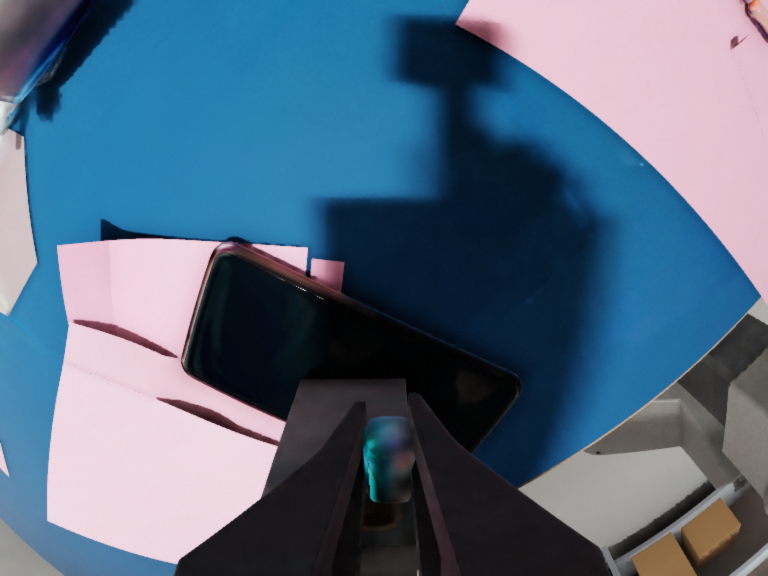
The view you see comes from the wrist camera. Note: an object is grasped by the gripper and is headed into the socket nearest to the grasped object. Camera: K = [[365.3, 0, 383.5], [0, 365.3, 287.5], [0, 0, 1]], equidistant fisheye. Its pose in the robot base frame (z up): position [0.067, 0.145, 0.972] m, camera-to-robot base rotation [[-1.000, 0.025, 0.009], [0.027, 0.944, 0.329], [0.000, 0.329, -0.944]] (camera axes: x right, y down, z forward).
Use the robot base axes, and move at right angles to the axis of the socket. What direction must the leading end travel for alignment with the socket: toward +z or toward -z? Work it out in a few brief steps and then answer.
Move to the right ≈ -6.2 mm, along [-1.00, 0.00, -0.05]
Move away from the viewer ≈ -4.8 mm, along [0.05, 0.00, -1.00]
z: -6.2 × -0.05 + -4.8 × -1.0 = 5.1 mm
=> +z
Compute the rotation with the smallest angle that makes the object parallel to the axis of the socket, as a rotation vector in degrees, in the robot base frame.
[4, 0, 1]
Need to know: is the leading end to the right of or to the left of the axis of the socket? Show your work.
Leading end at (390, 489), socket at (371, 505)
Gap along the axis ≈ 2.2 mm
Pushed straight in, it lands at (390, 493)
Its miss has a component of 19.7 px to the right
Scale that way ≈ 3.15 px/mm
Offset = 19.7 / 3.15 = 6.3 mm
=> Right
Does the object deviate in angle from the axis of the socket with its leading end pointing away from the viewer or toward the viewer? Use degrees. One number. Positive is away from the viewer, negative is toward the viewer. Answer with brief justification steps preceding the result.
If it were straight, the object would be seen about 39° from end-on
It's seen about 35° from end-on
Its tail end leans 39 - 35 = 4° toward the viewer, so its leading end points away from the viewer
=> 4
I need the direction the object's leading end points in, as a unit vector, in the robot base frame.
[0.01, 1.00, -0.08]
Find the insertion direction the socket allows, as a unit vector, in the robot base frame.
[0.00, 1.00, 0.00]
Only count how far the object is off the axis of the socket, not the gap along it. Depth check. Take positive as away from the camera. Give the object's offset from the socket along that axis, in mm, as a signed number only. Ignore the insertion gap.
+4.8
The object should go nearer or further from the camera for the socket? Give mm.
Nearer, 4.8 mm.
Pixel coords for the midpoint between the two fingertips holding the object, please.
(386, 412)
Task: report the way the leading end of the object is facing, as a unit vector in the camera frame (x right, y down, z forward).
[0.02, 0.92, 0.40]
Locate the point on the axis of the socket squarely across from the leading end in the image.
(371, 501)
